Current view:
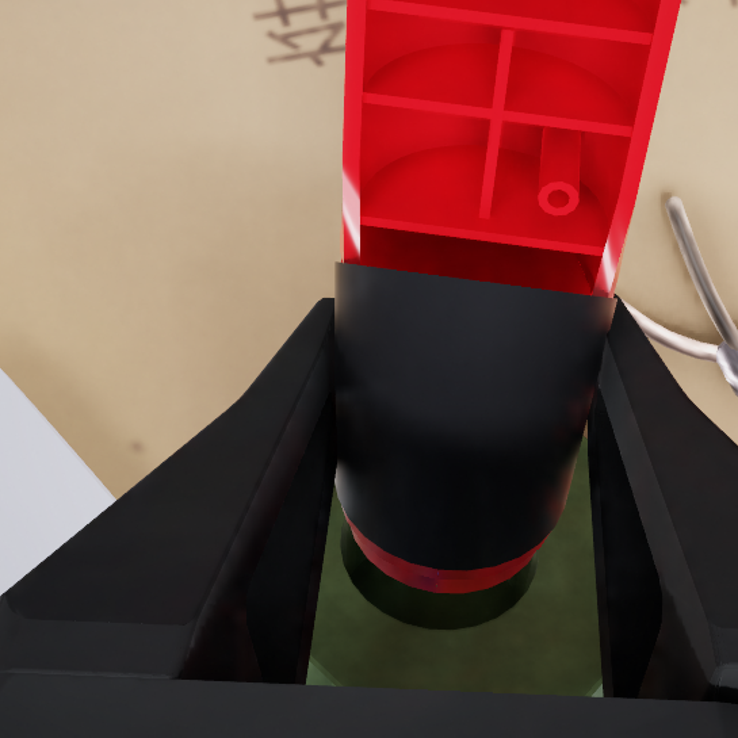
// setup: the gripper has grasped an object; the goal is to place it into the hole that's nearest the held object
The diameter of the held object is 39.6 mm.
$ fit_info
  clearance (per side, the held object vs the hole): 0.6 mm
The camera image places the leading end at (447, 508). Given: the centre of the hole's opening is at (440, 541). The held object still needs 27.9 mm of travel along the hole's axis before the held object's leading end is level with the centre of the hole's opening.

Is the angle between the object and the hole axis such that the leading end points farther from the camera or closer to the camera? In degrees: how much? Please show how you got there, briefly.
If it were straight, the object would be seen about 38° from end-on
It's seen about 38° from end-on
Its back end leans 38 - 38 = 0°
=> 0°

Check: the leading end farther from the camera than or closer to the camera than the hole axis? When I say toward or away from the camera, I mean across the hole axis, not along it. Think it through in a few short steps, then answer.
Leading end at (447, 508), hole at (440, 541)
Gap along the axis ≈ 27.9 mm
Pushed straight in, it lands at (434, 596)
Its miss has a component of 55.5 px closer to the camera
Scale that way ≈ 4.25 px/mm
Offset = 55.5 / 4.25 = 13.1 mm
=> Closer

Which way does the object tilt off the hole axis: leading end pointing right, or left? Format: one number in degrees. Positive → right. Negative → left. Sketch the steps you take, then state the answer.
Leading end at (447, 508)
50 mm back along its center line: (475, 290)
If it were straight, that would be at (478, 293)
The difference has a component of 4.3 px left
At about 7.04 px/mm, that's 4.3 / 7.04 = 0.6 mm
Its back end leans asin(0.6 / 50) = 1° that way, so its leading end points right
=> 1

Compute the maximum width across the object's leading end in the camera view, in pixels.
198 px

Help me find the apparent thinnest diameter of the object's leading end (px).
157 px

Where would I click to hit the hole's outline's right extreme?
(539, 555)

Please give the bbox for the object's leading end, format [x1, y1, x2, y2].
[348, 434, 544, 593]

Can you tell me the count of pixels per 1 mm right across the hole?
4.9

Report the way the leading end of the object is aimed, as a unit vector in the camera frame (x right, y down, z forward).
[-0.09, 0.73, 0.68]
